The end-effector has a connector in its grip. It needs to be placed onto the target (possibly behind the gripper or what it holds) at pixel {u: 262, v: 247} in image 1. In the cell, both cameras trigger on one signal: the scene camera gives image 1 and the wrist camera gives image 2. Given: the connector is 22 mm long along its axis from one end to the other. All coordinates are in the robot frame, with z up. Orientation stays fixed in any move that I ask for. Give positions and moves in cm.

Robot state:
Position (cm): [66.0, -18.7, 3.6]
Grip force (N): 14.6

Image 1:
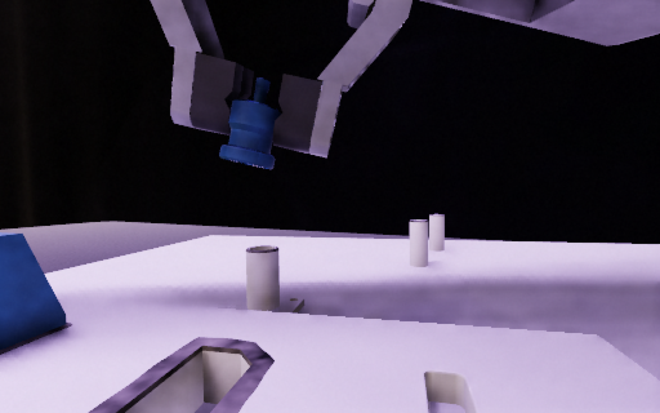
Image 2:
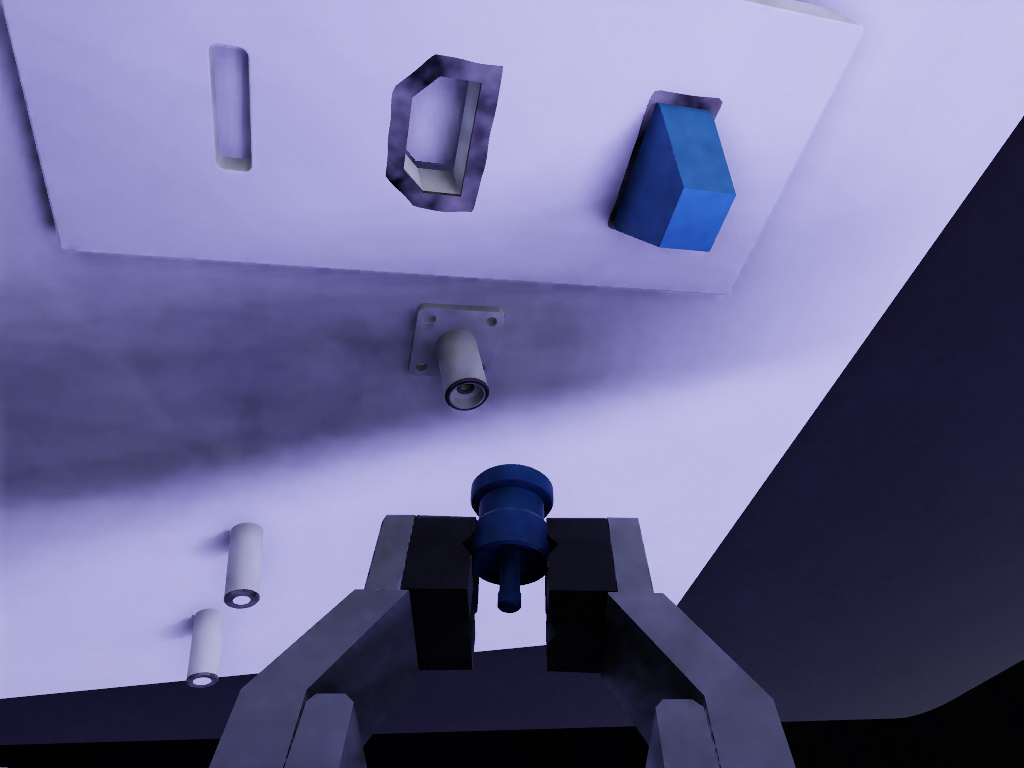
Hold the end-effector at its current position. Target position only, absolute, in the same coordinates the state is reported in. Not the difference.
[66.0, -18.7, 3.6]
